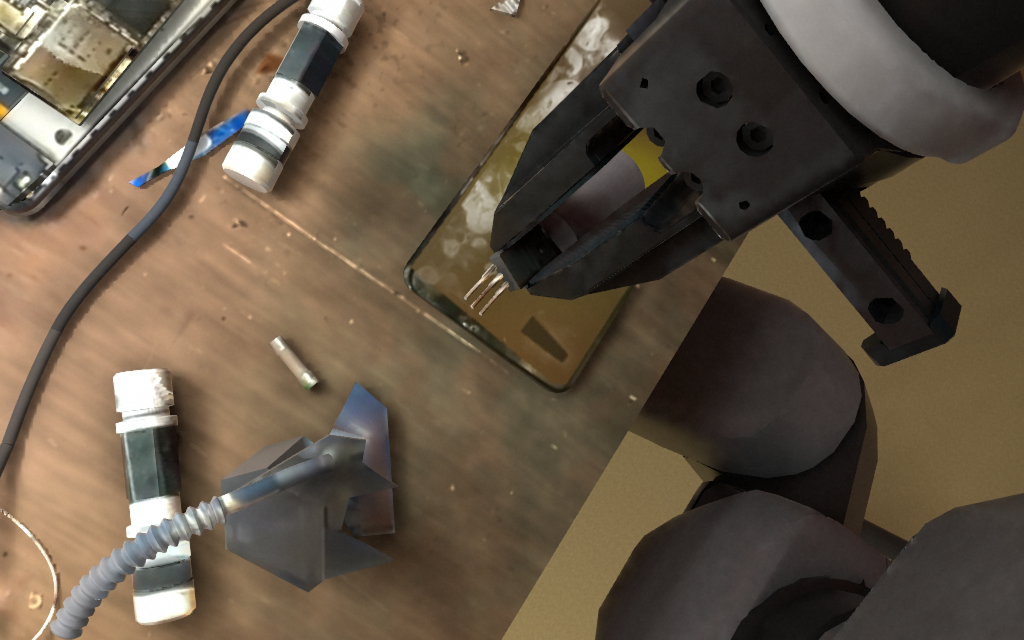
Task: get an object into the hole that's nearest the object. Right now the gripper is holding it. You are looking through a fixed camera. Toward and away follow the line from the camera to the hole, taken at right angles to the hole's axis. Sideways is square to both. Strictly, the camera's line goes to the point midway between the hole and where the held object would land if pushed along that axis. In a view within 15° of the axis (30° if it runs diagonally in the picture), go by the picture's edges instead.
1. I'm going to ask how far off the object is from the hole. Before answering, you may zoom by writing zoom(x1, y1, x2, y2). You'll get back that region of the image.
zoom(440, 180, 590, 330)
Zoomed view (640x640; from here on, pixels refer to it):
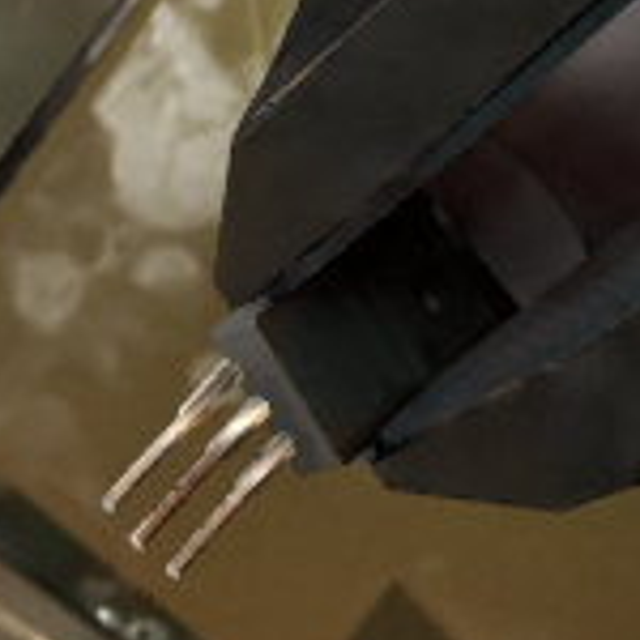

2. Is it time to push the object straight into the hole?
No. Turn the object 13 degrees counterclockwise, as seen from its tail end. Then push it straight in.

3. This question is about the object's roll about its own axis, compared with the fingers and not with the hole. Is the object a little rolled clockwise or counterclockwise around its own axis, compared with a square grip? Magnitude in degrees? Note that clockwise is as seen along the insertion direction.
Clockwise, 14 degrees

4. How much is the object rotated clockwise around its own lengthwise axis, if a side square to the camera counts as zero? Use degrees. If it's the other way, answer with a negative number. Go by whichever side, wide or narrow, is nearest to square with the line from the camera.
18

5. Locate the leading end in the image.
(439, 265)

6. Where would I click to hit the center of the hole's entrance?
(448, 261)

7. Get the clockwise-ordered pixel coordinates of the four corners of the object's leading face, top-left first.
(370, 195), (415, 180), (507, 335), (461, 347)

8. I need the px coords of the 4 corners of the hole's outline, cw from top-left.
(365, 201), (406, 169), (533, 322), (490, 351)

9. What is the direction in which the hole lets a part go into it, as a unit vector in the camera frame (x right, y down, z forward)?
[0.58, -0.58, 0.58]

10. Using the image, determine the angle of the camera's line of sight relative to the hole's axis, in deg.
49 degrees

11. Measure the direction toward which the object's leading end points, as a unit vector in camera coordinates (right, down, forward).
[0.58, -0.57, 0.57]

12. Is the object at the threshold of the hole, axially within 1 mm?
Yes

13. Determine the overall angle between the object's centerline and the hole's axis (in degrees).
0 degrees
